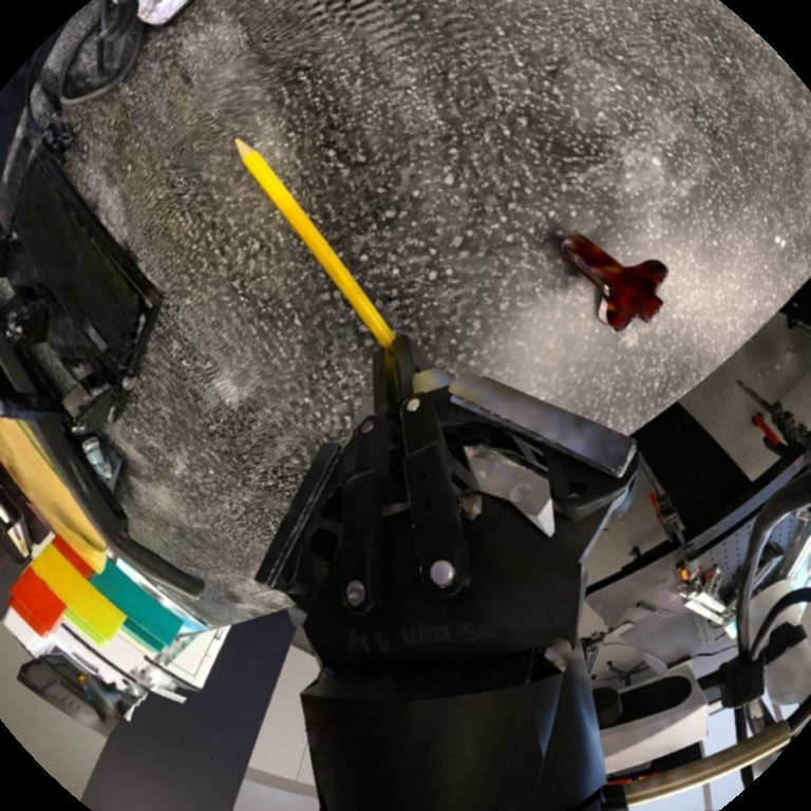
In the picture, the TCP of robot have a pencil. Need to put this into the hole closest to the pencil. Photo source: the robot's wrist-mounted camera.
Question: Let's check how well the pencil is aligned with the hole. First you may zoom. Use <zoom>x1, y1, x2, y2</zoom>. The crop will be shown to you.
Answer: <zoom>430, 420, 540, 530</zoom>
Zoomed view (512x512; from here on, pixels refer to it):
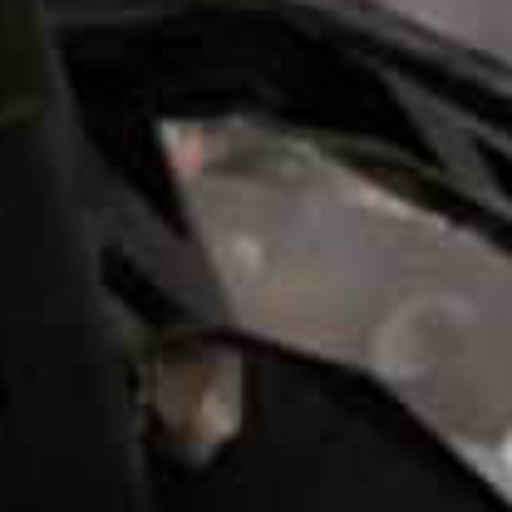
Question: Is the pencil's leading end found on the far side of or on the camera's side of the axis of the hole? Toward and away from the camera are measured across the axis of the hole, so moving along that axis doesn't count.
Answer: Far side
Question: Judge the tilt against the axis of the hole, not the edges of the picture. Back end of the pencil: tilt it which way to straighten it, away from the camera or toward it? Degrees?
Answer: Away from the camera, 9°
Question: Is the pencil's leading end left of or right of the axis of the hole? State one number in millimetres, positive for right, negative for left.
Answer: 4.5
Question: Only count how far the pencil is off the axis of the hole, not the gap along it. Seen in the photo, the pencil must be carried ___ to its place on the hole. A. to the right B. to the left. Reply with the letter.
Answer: B
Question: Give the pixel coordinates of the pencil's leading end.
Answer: [186, 161]
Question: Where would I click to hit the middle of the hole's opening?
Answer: [218, 272]
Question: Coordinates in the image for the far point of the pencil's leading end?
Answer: [175, 146]
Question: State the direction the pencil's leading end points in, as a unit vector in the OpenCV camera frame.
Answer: [0.54, 0.70, 0.47]
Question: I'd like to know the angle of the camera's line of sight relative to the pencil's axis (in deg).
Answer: 50°
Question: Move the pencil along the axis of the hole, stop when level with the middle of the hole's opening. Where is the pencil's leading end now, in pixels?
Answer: [241, 240]
